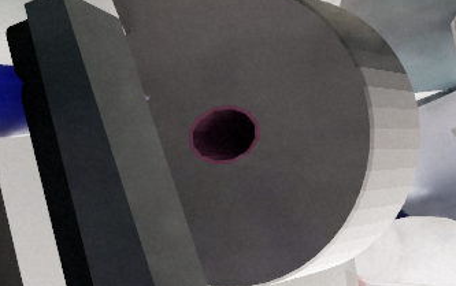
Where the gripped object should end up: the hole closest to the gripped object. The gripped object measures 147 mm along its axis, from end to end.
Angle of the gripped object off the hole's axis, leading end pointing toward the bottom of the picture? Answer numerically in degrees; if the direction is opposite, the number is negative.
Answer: -2

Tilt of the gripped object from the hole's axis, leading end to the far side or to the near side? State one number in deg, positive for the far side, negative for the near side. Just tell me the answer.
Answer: +8

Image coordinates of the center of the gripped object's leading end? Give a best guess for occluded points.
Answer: (147, 98)

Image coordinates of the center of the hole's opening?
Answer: (223, 134)

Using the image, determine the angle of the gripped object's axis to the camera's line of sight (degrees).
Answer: 21°

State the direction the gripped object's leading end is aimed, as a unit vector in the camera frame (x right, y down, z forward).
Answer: [0.33, -0.03, 0.94]

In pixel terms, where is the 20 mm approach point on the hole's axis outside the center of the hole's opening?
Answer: (163, 134)

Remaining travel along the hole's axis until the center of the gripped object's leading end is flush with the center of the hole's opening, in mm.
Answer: 25.0 mm

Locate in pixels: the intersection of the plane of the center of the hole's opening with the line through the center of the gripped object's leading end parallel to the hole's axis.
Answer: (224, 102)
